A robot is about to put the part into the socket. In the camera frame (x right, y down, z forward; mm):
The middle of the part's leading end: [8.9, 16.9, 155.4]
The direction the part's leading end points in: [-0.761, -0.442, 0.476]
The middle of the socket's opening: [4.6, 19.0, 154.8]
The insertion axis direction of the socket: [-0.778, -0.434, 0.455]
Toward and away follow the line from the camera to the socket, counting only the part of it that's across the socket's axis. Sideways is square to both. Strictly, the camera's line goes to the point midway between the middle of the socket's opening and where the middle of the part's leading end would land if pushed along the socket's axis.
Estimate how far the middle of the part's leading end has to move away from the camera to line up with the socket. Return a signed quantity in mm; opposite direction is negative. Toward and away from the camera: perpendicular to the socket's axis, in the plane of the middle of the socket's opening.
-1.5

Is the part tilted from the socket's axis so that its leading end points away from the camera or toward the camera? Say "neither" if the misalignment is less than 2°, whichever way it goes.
neither

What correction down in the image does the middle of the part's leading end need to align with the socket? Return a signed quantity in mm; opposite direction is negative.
4.1

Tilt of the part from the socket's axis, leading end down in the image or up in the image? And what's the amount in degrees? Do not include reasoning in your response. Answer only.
Up, 1°
